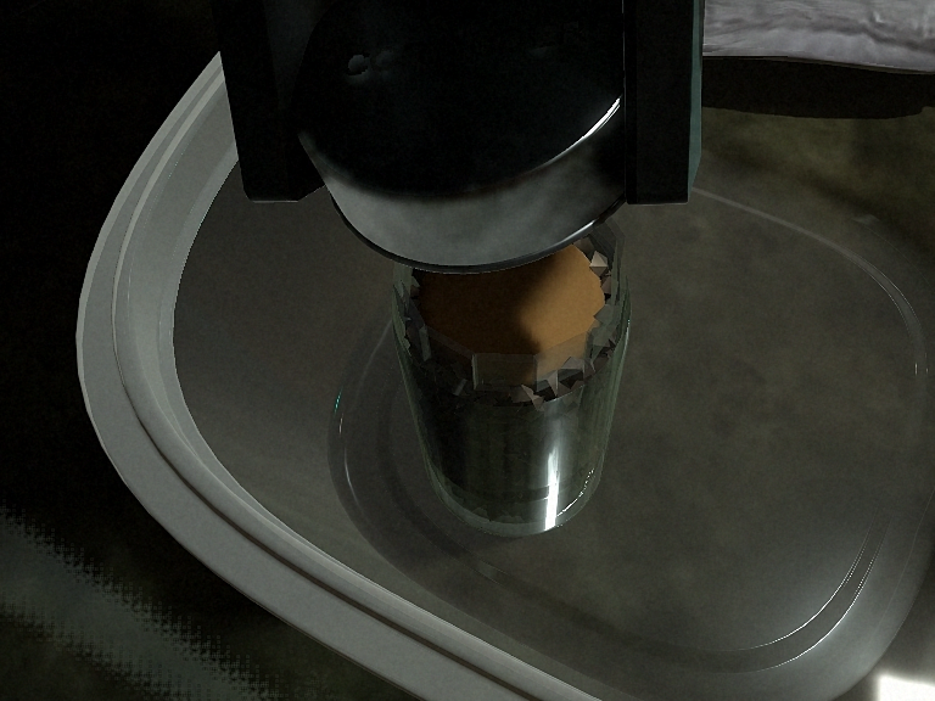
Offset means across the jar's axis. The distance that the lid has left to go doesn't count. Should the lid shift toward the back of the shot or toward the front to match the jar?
Toward the back

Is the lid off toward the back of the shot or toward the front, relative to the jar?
Toward the front

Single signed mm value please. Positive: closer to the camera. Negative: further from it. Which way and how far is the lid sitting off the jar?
2

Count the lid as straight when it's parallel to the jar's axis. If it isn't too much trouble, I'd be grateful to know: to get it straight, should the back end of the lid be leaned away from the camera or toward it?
Toward

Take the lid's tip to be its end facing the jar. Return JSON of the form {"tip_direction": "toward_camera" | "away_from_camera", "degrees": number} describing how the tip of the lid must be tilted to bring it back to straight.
{"tip_direction": "away_from_camera", "degrees": 2}

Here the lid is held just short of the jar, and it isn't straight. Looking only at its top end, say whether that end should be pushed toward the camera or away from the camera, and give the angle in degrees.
Toward the camera, 2°

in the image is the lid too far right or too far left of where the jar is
too far left

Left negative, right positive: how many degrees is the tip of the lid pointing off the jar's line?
11°

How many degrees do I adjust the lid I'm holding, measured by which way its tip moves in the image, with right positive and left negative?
-11°
